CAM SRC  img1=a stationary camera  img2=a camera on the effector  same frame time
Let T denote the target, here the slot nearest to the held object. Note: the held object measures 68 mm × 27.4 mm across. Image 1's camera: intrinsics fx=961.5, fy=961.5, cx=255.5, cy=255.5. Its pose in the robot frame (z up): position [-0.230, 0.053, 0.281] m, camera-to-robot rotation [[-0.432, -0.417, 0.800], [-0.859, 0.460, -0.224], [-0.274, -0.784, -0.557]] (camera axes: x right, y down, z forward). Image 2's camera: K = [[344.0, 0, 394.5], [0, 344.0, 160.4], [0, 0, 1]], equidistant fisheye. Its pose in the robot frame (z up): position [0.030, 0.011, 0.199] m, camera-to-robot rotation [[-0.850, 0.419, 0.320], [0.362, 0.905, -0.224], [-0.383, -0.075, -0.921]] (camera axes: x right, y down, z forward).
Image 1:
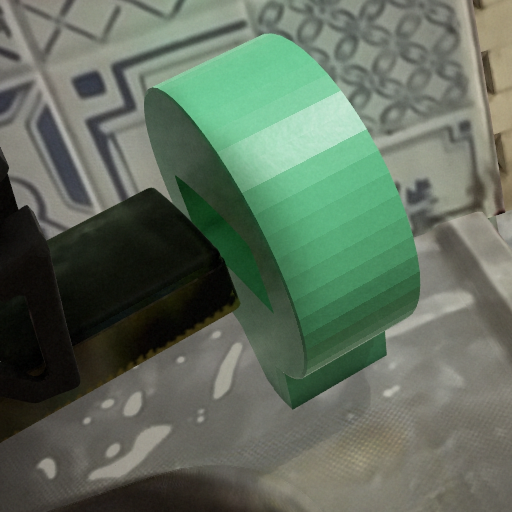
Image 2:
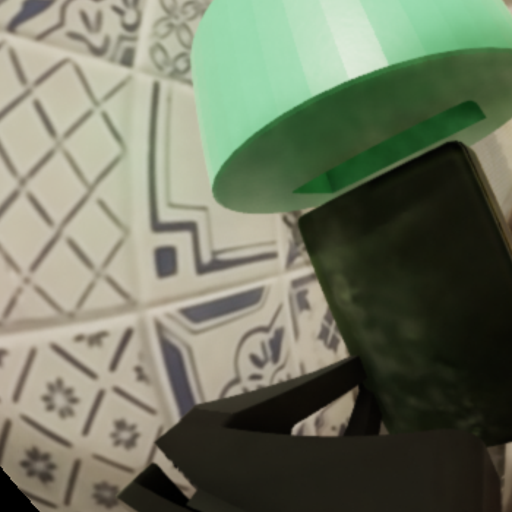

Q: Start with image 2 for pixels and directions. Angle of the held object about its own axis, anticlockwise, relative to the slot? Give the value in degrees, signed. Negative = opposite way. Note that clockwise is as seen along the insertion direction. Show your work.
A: Across its leading end, its midline runs from (311, 214) to (461, 139)
Matched to the slot, that would run from (311, 214) to (461, 139)
So it's rolled about 0°
So: 0
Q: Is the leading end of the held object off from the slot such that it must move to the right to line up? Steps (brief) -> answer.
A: Leading end at (379, 181), slot at (387, 154)
Gap along the axis ≈ 7.6 mm
Pushed straight in, it lands at (372, 162)
Its miss has a component of 17.0 px to the left
Scale that way ≈ 2.76 px/mm
Offset = 17.0 / 2.76 = 6.2 mm
So: Yes
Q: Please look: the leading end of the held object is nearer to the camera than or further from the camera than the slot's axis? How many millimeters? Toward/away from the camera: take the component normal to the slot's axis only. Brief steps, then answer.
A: Image 2: leading end at (379, 181), slot at (387, 154)
Image 1: leading end at (195, 239), slot at (219, 237)
Let g be the gap along the axis, d the offset away from image 2's camera, and s the offset to the right in image 2
s ≈ -6.2 mm
In image 2 it looks 7.8 mm out along the axis: 0.97 g + 0.25 d + 0.01 s = 7.8
In image 1 it looks -3.8 mm across the axis (down is positive): 0.58 d + 0.81 s = -3.8
Solving: g = 7.6 mm, d = 2.1 mm
So: 2.1 mm further
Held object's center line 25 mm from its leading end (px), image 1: (138, 269)
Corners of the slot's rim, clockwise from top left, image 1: (171, 168), (248, 242), (274, 314), (196, 233)
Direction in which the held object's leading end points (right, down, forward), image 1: [0.85, -0.47, 0.24]
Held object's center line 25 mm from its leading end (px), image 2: (405, 245)
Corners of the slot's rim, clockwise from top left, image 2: (284, 193), (471, 95), (486, 117), (332, 193)
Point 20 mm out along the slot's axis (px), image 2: (407, 206)
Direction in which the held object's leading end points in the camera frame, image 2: [-0.38, -0.90, 0.23]
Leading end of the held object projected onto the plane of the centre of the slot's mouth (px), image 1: (212, 230)
